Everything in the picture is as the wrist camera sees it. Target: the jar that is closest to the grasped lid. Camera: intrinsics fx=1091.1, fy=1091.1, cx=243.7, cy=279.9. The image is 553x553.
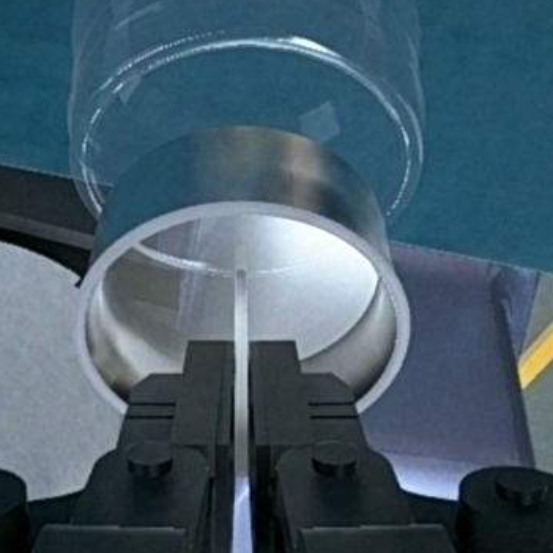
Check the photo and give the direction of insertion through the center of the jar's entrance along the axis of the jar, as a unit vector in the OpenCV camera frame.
[0.00, -0.79, 0.61]
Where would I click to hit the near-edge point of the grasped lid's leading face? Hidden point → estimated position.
(240, 125)
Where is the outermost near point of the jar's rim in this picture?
(246, 49)
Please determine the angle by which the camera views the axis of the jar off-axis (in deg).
46°
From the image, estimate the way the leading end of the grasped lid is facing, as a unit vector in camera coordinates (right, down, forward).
[0.00, -0.66, 0.75]
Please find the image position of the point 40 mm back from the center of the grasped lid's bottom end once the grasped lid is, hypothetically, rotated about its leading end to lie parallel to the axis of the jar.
(240, 463)
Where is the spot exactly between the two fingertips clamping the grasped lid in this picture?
(241, 422)
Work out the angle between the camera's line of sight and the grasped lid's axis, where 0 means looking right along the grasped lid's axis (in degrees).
39°
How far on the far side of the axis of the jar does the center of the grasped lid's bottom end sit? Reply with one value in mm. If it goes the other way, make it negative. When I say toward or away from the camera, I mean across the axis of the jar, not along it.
1
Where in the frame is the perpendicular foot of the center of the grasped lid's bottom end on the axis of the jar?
(246, 245)
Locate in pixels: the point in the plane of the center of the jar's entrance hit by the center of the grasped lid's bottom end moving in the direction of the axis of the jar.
(240, 173)
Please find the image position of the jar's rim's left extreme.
(89, 171)
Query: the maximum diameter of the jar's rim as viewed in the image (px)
312 px
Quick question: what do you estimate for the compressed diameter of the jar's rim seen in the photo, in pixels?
220 px
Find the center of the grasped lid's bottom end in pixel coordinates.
(240, 247)
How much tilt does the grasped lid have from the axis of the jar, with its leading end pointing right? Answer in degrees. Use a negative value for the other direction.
0
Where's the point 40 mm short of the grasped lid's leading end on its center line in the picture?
(241, 431)
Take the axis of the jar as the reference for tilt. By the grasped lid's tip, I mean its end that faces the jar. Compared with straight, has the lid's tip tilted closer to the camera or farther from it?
Farther from the camera.
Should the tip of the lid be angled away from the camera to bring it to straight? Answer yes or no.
no
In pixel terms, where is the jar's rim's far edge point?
(246, 269)
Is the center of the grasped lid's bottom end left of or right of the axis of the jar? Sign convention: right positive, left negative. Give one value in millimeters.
-1
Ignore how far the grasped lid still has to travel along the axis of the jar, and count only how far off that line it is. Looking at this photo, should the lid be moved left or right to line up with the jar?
It should be moved right.
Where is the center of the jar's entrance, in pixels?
(246, 171)
